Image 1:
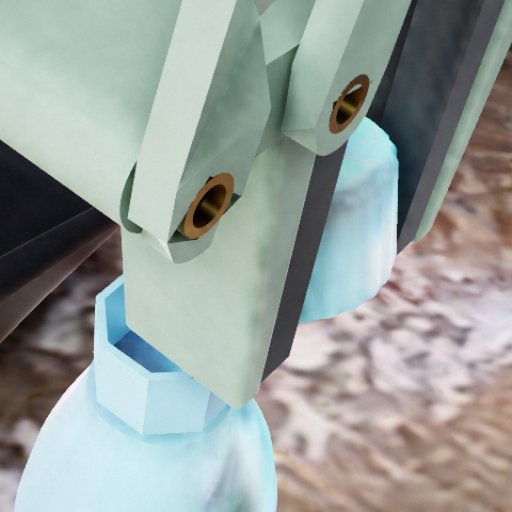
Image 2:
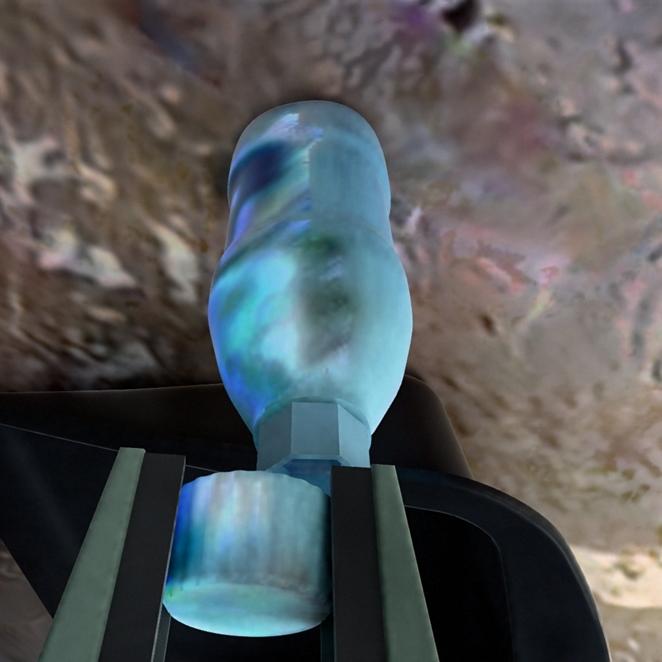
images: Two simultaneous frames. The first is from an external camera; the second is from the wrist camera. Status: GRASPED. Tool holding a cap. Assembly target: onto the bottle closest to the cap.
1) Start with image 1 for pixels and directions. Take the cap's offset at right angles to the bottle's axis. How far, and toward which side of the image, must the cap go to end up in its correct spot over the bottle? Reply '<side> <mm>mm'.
left 17mm
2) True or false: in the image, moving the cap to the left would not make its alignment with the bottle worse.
True
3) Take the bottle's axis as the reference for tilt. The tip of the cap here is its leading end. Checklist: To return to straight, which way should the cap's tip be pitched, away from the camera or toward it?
The tip should be pitched 8° away from the camera.
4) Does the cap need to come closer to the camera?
Yes.
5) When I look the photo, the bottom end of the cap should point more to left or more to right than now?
left
